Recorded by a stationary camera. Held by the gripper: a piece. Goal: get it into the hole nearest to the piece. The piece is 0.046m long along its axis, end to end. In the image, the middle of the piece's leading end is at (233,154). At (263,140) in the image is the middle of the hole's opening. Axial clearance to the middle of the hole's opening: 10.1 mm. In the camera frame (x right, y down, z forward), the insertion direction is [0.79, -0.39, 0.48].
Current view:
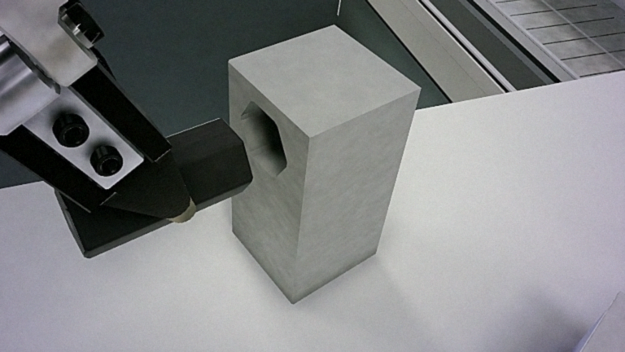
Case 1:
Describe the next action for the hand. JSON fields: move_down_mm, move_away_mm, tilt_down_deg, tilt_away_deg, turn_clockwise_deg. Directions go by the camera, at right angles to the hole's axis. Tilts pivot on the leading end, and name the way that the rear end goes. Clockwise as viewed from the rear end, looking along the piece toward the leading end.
{"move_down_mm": -0.4, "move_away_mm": 0.1, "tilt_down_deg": 1, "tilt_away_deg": -1, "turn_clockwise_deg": 0}
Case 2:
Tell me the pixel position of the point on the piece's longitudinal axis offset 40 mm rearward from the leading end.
(93,210)
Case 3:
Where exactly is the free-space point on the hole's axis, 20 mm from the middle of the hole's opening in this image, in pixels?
(202,166)
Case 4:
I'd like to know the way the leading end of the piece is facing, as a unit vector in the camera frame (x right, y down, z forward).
[0.81, -0.36, 0.46]
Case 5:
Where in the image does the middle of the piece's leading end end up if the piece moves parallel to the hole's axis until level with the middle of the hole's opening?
(263,141)
